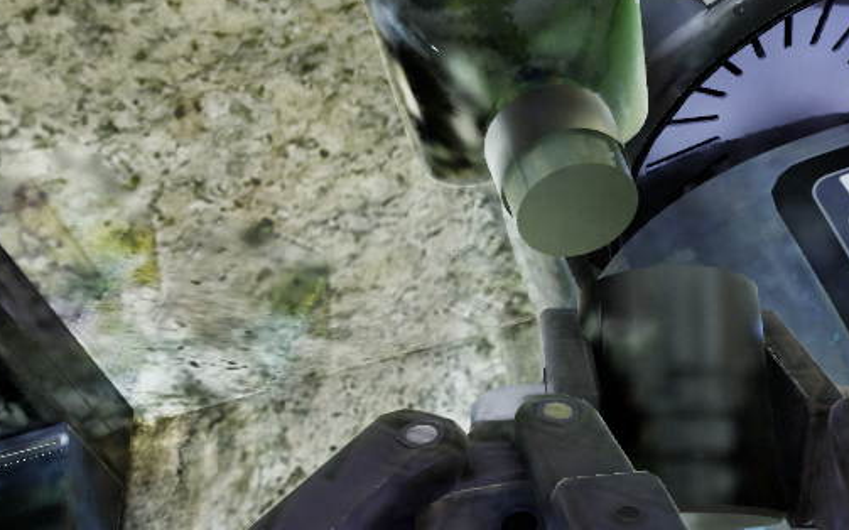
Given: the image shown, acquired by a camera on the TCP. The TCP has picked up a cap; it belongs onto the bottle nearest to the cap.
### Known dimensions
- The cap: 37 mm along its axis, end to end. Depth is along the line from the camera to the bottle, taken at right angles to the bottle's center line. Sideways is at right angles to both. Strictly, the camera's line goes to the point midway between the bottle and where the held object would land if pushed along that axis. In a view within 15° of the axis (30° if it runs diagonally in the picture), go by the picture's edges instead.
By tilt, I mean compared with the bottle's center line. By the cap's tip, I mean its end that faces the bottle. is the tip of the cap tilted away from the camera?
no
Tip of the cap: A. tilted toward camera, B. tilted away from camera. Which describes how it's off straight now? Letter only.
A
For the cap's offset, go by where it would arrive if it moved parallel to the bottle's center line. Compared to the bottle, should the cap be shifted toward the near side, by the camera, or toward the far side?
Toward the far side, 12 mm.
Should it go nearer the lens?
No
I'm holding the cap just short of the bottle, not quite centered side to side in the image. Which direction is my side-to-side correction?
Leftward.
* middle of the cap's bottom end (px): x=665, y=296
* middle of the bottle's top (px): x=577, y=211
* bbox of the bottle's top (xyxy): [516, 162, 638, 256]
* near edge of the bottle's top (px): x=558, y=169
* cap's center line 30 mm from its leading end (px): x=680, y=474
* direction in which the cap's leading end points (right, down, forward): [0.02, -0.90, 0.43]
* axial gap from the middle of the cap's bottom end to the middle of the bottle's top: 40 mm
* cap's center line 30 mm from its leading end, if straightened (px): x=732, y=442
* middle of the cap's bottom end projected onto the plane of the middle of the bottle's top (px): x=601, y=156
